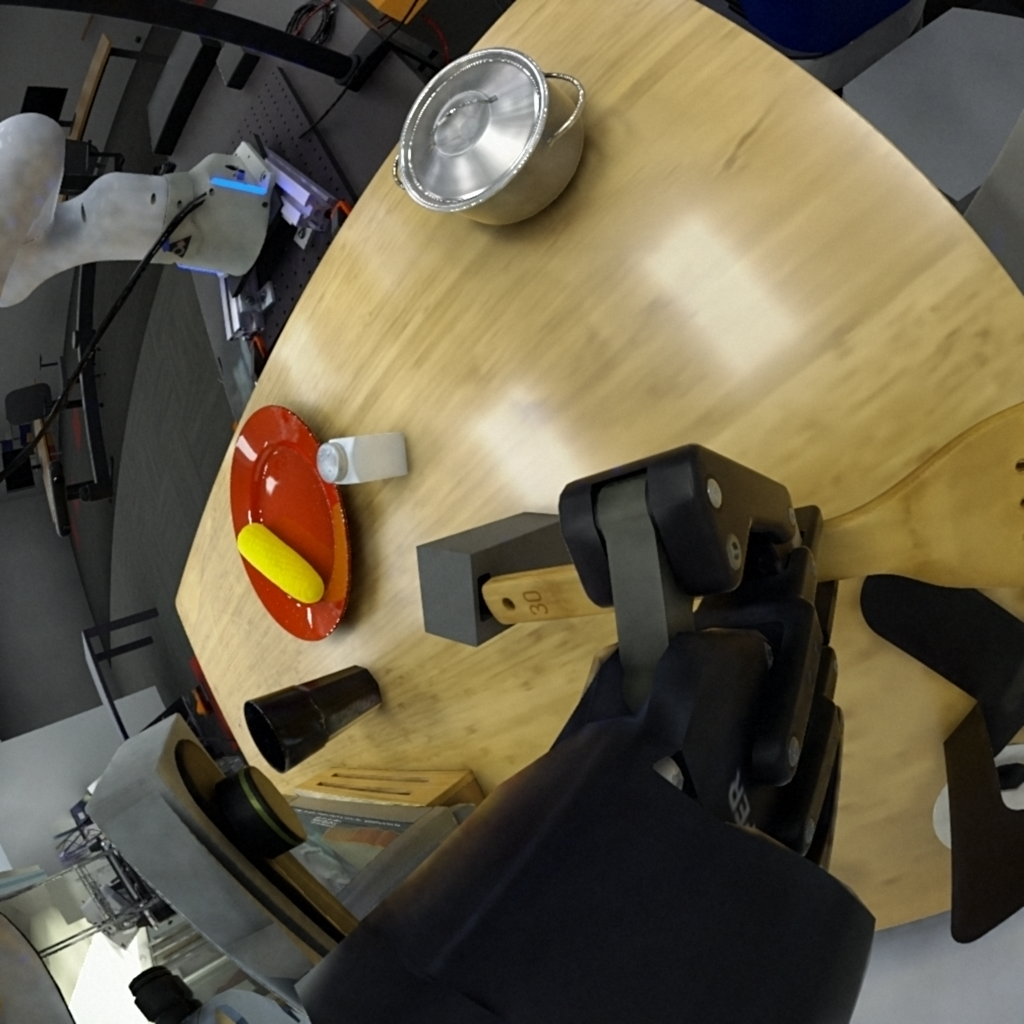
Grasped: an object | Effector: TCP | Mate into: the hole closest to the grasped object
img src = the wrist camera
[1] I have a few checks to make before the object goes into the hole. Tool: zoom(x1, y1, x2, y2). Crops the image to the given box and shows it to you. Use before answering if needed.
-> zoom(440, 510, 610, 680)
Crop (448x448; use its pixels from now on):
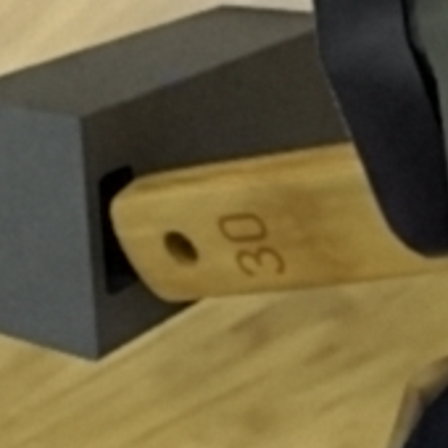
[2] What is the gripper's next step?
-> Tilt the object's tail end 13° toward the bottom of the picture and 14° away from the viewer, pivoting on its leading end. Twist it 15° clockwise, as seen from its tail end. Shift the object 2 mm toward the top of the picture and 1 mm toward the viewer. Then slide it straight in.
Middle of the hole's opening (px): (119, 230)
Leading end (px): (135, 242)
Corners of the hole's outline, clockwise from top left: (97, 177), (132, 162), (140, 280), (106, 298)
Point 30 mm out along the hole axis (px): (246, 256)
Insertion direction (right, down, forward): [-0.81, -0.07, 0.58]
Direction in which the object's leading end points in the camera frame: [-0.69, 0.21, 0.69]
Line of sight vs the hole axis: 53°
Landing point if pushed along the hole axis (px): (120, 238)
